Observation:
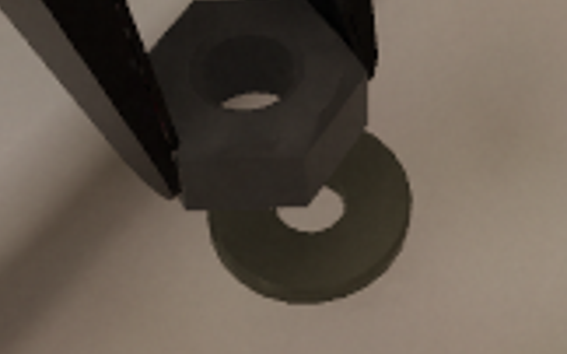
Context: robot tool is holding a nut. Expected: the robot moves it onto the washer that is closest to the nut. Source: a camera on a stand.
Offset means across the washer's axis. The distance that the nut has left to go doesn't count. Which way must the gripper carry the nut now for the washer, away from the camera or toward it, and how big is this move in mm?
Toward the camera, 1.6 mm.

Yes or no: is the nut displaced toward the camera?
No

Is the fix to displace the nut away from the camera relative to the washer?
No

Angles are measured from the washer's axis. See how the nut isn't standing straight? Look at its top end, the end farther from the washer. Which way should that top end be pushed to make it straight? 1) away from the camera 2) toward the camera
2

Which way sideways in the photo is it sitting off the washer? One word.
left

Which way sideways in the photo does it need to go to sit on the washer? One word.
right
